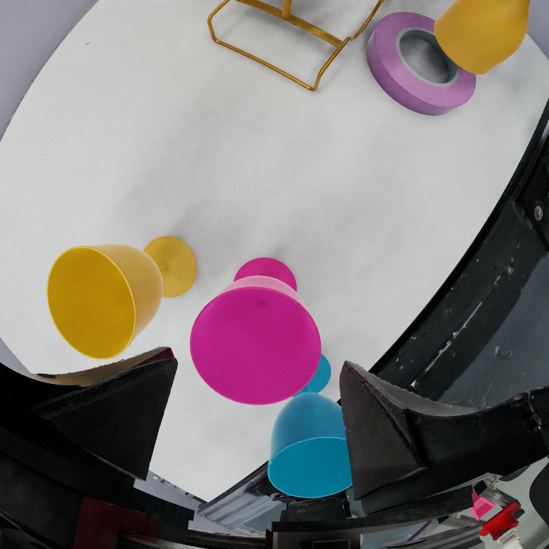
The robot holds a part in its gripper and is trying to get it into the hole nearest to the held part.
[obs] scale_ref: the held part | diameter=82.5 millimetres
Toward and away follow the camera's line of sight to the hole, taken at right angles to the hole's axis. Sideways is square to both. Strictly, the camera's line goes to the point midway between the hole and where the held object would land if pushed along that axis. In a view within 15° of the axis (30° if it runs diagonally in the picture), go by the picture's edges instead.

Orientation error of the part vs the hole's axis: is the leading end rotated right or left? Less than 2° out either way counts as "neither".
neither

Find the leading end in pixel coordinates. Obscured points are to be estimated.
(464, 43)

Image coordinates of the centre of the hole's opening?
(429, 55)

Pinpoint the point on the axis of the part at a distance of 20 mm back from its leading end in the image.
(474, 35)

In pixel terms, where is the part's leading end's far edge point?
(477, 31)

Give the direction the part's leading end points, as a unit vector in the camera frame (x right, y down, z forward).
[0.02, -0.19, 0.98]

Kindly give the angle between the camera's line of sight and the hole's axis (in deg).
45

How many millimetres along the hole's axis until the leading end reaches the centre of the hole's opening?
54.0 mm

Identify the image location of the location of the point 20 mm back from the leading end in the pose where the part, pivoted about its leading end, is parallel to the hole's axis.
(474, 35)

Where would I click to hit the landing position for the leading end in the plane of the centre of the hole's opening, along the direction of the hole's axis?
(442, 62)
